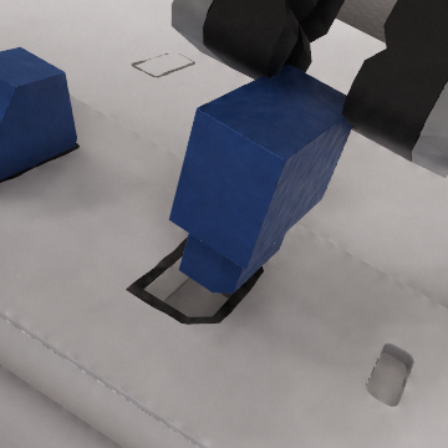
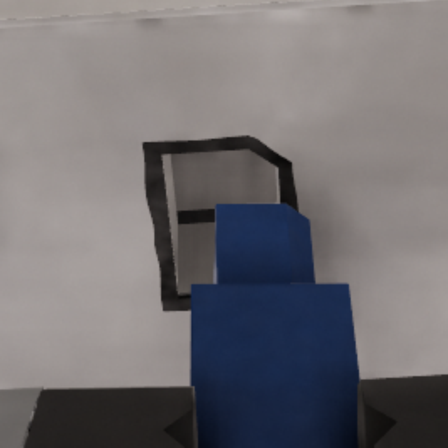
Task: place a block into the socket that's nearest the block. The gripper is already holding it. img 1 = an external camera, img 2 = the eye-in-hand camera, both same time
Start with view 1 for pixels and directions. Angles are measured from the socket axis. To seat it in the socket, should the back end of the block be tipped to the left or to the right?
right

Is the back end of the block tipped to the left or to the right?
left

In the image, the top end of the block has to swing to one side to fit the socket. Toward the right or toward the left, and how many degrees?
Toward the right, 2°

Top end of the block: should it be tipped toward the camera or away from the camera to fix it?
away

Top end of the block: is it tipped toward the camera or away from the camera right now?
toward

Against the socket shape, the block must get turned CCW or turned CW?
CCW

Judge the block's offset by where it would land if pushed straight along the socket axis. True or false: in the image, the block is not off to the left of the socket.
True

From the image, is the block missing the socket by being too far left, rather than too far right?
No

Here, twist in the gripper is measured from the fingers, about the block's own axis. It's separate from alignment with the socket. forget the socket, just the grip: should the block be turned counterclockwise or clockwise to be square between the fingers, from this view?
counterclockwise

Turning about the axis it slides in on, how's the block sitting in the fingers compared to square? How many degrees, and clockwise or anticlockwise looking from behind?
3 degrees clockwise

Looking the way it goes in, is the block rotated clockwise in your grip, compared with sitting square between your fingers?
Yes
